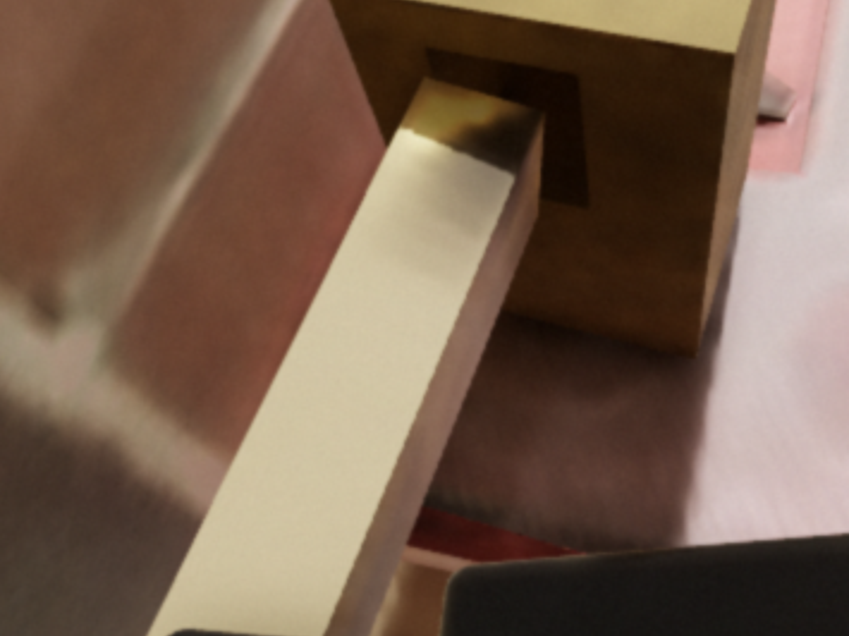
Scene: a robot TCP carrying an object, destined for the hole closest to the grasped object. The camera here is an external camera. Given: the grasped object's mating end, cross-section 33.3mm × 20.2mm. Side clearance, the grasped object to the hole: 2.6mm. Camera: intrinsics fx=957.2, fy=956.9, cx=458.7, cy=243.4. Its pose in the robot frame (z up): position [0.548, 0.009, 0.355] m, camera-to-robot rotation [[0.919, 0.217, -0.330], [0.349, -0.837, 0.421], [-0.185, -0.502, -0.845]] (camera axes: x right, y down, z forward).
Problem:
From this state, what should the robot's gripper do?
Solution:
Turn the object 7 deg counterclockwise, as seen from its back end. Move the object 3.3 mm right and 3.0 mm closer to the camera. Then slide it straight in.

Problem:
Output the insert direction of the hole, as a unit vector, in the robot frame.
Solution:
[0.00, 1.00, 0.00]

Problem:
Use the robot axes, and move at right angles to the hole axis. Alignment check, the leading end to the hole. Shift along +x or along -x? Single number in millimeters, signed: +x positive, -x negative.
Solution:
4.1

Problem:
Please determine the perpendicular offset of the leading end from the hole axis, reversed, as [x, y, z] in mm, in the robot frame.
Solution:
[4.1, 0.0, 1.6]
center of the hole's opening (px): (513, 134)
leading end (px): (485, 151)
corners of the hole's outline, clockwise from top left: (424, 46), (578, 74), (590, 210), (462, 181)
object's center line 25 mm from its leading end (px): (431, 273)
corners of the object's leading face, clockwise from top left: (425, 75), (545, 110), (538, 216), (437, 184)
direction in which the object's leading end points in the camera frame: [0.36, -0.83, 0.43]
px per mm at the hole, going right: 5.8
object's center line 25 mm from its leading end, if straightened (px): (433, 274)
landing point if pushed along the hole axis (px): (492, 135)
